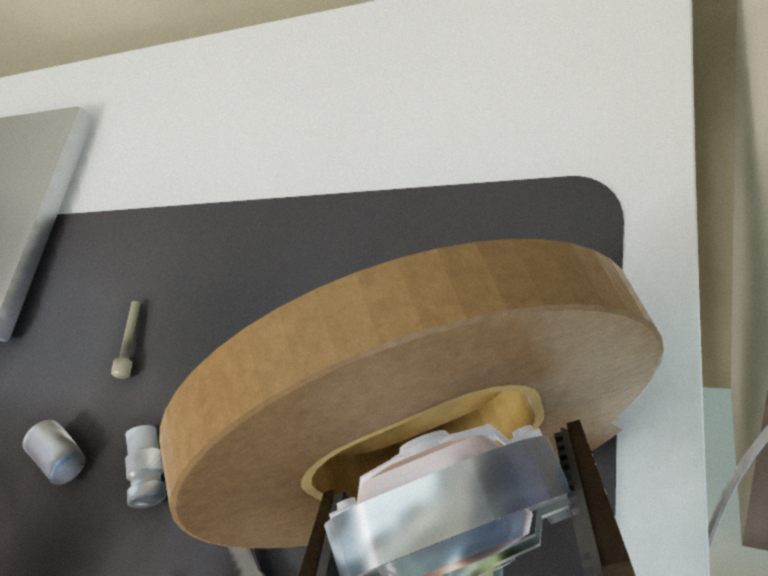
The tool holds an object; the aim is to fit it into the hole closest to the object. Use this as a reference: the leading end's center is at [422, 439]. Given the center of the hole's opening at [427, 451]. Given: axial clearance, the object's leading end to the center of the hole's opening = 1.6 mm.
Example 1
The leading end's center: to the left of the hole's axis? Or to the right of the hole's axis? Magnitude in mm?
0.1 mm left

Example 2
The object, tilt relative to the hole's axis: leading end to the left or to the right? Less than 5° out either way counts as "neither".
neither

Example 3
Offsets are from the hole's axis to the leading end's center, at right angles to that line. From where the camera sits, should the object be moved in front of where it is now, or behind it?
behind

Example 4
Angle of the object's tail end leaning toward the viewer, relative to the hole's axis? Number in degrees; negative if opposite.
-10

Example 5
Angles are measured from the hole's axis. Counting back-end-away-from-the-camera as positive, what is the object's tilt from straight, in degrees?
10 degrees
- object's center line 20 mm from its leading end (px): [450, 513]
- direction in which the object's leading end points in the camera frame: [-0.34, -0.87, 0.36]
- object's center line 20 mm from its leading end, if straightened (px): [448, 512]
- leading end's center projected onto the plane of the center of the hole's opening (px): [420, 434]
